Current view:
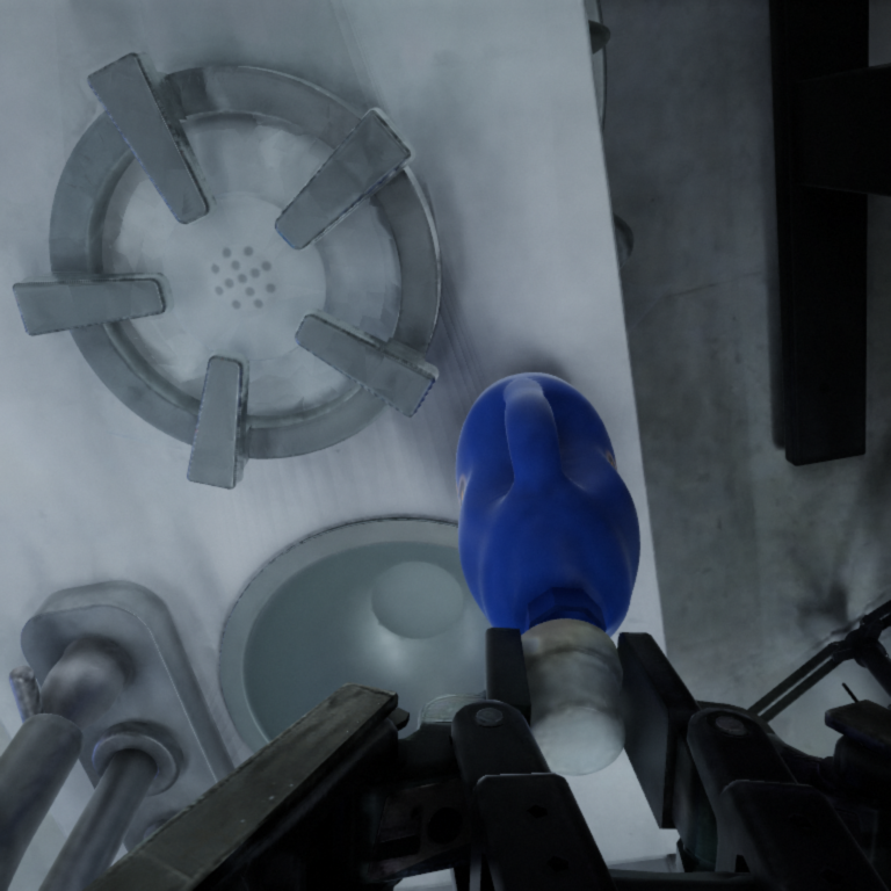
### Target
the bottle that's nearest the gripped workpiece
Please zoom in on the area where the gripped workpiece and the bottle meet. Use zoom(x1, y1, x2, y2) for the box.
zoom(420, 540, 710, 830)
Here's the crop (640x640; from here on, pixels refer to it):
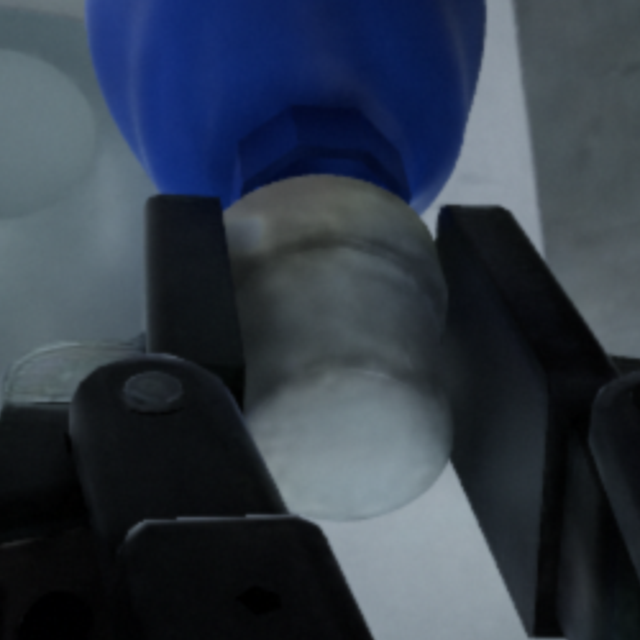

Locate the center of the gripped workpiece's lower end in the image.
x=315, y=271

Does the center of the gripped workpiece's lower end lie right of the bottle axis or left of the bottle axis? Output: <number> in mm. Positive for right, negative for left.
-1.8

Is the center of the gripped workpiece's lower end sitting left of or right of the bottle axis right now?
Left

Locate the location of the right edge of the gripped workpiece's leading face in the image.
x=437, y=253

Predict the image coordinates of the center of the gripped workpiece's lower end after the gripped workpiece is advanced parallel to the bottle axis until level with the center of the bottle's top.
x=301, y=193

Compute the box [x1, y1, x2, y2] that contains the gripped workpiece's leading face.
[193, 171, 438, 366]

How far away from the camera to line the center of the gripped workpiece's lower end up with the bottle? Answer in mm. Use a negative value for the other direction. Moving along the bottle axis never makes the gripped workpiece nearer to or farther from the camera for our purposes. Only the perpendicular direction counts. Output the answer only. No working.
3.8

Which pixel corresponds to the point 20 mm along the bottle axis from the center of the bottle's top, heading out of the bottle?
x=347, y=345

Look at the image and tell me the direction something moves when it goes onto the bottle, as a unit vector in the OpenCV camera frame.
[0.03, -0.39, 0.92]

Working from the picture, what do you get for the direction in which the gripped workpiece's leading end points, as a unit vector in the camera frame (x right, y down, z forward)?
[0.03, -0.40, 0.92]

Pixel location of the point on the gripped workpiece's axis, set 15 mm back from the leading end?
x=333, y=377

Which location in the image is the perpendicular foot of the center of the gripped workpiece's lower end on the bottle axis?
x=338, y=298

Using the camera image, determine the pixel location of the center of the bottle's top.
x=323, y=219

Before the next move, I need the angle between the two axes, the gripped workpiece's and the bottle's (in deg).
1
